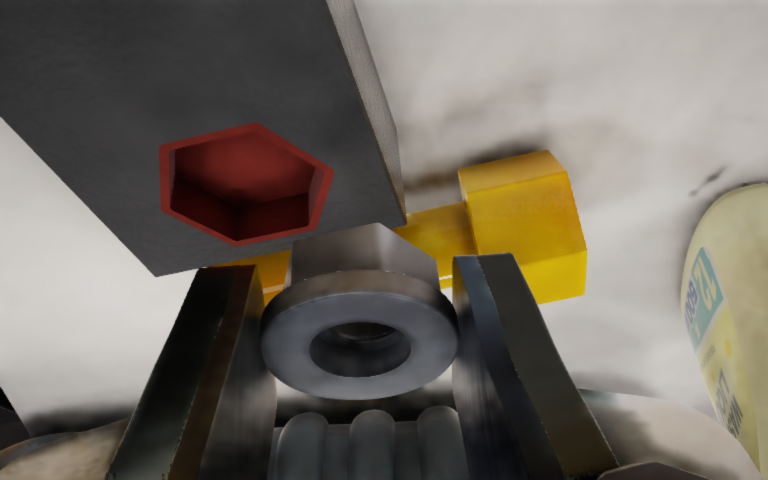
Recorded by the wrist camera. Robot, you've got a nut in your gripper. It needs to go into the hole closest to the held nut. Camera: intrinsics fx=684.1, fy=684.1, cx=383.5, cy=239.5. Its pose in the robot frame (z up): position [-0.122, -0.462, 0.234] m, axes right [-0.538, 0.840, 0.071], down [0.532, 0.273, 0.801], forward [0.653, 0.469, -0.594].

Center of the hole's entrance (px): [244, 191]
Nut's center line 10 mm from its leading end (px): [359, 339]
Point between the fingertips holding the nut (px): [360, 324]
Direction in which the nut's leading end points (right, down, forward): [-0.06, -0.75, 0.66]
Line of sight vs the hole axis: 49°
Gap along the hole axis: 1.78 cm
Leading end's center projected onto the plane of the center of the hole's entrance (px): [351, 173]
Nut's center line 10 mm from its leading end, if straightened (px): [360, 342]
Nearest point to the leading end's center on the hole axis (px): [237, 292]
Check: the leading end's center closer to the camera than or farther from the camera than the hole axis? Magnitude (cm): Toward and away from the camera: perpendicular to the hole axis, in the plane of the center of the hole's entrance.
Closer, 0.43 cm
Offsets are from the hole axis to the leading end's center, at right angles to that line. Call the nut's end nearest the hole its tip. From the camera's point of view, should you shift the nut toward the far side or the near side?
The far side
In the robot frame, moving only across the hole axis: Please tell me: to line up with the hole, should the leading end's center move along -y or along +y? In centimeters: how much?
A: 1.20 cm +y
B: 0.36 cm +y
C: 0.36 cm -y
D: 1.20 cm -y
D
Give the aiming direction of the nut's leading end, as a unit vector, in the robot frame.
[0.07, 0.06, -1.00]
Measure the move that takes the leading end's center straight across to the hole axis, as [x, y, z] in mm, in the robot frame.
[10.8, -12.0, 0.0]
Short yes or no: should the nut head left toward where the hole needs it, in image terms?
Yes
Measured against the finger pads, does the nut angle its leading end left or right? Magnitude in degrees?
0°
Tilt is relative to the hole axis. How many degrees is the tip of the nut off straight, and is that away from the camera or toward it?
5°, away from the camera
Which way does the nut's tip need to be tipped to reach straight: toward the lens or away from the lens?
Toward the lens, by 5°.
